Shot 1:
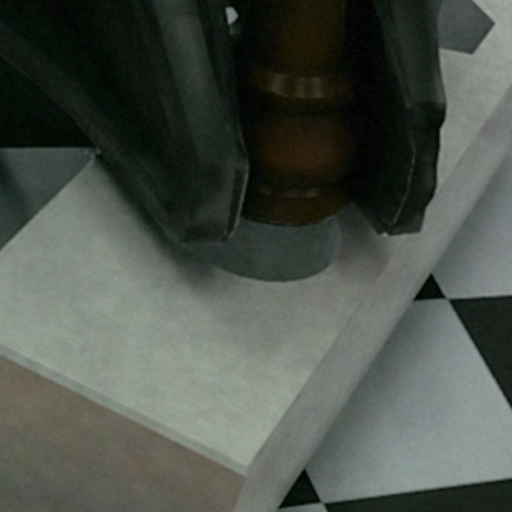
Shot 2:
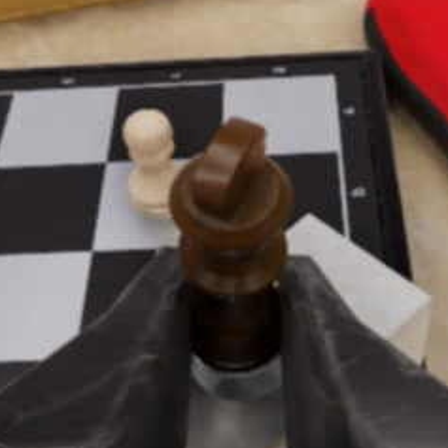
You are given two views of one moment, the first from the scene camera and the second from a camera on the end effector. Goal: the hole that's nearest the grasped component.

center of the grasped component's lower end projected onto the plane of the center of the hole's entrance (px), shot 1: (260, 222)

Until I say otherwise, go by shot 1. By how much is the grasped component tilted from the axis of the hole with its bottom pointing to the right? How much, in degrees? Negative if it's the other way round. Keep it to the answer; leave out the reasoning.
8

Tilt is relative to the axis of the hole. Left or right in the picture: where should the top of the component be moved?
Right
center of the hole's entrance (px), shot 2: (242, 353)
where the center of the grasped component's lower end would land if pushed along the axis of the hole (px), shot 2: (238, 351)

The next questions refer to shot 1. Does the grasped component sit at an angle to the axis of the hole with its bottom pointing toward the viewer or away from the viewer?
toward

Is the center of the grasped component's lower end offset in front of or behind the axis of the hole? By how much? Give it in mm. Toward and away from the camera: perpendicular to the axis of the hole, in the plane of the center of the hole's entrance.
in front, 0.1 mm

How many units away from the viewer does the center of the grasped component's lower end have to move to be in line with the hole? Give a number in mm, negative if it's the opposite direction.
0.1
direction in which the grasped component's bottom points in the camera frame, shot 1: [-0.24, 0.73, 0.64]
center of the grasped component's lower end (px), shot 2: (236, 334)
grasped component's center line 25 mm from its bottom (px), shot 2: (233, 266)
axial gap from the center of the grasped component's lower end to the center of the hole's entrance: 5.5 mm

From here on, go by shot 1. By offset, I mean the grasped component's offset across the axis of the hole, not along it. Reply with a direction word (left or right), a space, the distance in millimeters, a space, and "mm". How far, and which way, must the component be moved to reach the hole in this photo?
left 0.9 mm

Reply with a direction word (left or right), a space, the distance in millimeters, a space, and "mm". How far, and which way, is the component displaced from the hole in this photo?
right 0.9 mm
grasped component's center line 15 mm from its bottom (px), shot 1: (290, 54)
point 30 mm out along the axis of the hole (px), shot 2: (227, 251)
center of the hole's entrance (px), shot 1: (252, 218)
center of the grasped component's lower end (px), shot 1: (272, 183)

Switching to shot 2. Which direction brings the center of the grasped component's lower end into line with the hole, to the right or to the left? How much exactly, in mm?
right, 0.6 mm

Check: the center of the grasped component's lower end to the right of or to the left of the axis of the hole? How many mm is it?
left, 0.6 mm

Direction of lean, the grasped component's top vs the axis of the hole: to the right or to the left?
right

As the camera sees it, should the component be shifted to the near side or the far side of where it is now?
the near side

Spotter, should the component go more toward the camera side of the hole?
Yes
